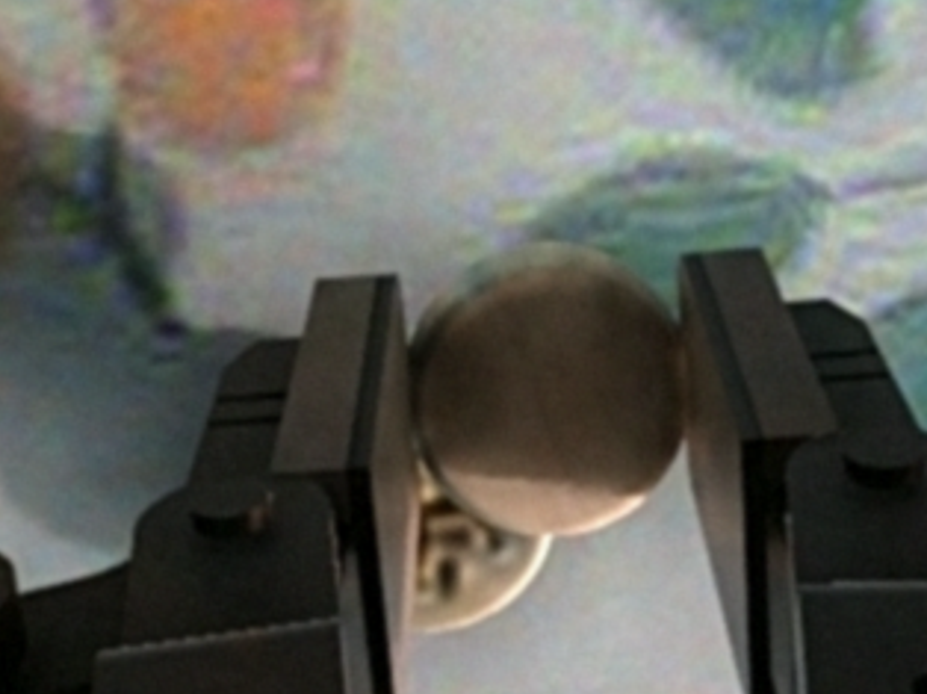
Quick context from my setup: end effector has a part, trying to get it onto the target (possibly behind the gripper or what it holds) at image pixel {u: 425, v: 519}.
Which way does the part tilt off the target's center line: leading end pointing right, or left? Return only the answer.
Right
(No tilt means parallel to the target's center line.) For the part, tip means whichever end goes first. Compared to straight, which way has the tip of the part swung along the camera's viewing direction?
Away from the camera
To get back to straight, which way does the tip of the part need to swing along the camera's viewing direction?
Toward the camera
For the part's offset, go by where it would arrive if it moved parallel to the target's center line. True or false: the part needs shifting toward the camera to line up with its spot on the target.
False
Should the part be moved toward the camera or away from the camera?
away from the camera
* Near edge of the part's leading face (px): (528, 239)
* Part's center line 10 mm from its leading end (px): (548, 404)
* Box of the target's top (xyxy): [295, 398, 554, 635]
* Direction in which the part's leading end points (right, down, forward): [-0.02, -0.17, 0.98]
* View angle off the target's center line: 25°
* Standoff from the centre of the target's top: 2.7 mm
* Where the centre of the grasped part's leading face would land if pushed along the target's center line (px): (543, 360)
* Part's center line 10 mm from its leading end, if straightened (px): (557, 413)
